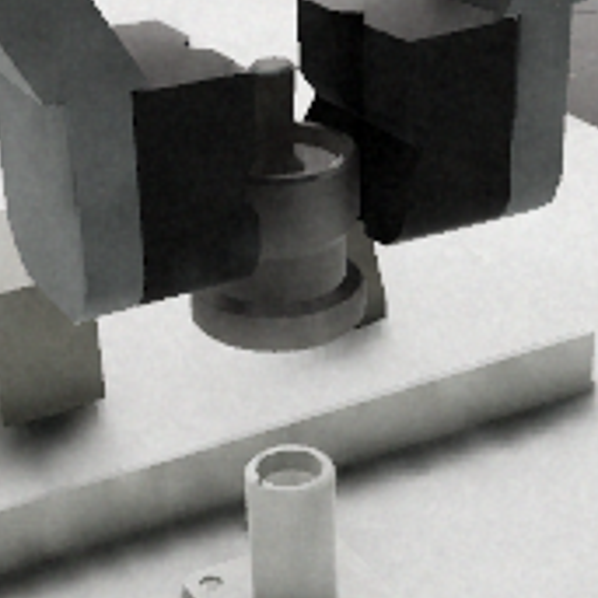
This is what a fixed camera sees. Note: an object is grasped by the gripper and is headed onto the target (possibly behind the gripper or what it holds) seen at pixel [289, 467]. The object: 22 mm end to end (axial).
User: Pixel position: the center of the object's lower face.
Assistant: (277, 313)

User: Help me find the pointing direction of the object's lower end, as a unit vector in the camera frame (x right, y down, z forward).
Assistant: [0.07, 0.85, 0.52]

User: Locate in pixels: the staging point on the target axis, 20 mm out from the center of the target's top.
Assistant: (280, 272)

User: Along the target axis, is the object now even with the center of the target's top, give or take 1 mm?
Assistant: No

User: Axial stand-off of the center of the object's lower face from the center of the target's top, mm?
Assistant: 18 mm

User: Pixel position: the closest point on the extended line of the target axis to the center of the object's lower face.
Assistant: (281, 295)

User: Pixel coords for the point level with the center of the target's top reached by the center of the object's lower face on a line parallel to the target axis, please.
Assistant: (285, 487)

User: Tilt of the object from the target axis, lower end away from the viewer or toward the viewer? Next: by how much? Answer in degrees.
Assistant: 0°

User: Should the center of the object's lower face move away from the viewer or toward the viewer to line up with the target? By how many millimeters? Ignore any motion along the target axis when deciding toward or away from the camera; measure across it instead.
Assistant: 3 mm away
